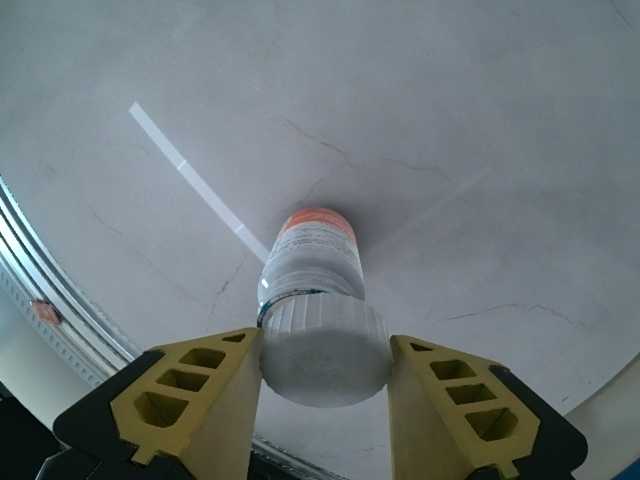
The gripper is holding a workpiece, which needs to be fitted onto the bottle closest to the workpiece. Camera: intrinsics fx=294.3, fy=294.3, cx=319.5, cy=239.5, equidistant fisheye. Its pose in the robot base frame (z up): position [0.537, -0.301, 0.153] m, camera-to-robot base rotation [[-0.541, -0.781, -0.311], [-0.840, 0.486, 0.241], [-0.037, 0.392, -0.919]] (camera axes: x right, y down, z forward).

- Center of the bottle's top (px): [307, 333]
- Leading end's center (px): [326, 340]
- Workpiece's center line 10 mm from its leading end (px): [326, 362]
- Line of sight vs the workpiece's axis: 45 degrees
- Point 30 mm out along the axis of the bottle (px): [299, 404]
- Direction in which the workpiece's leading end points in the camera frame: [0.03, -0.43, 0.90]
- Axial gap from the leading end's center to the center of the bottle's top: 1 mm
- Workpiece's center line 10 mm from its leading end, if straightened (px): [325, 361]
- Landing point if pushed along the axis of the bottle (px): [326, 339]
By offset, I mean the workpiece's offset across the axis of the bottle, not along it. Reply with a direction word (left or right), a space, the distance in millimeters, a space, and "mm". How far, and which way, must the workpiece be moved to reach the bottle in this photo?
left 7 mm
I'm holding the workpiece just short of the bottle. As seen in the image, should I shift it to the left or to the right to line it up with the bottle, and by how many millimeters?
To the left, 7 mm
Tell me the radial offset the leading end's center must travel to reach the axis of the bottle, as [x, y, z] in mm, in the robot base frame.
[5.7, 4.1, 0.0]
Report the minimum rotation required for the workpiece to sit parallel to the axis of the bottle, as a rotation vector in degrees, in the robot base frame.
[1, 2, 0]
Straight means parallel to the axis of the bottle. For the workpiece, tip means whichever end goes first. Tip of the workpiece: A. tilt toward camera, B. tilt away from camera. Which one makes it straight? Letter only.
B
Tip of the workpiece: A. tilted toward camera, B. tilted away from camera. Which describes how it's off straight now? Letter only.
A
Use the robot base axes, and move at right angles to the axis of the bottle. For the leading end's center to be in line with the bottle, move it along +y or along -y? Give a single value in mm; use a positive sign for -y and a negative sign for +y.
-4
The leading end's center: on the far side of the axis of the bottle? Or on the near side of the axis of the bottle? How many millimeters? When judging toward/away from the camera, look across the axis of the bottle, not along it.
Far side, 2 mm
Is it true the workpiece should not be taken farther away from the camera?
Yes
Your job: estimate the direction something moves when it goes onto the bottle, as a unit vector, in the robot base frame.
[0.00, 0.00, -1.00]
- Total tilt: 3 degrees
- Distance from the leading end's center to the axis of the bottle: 7 mm
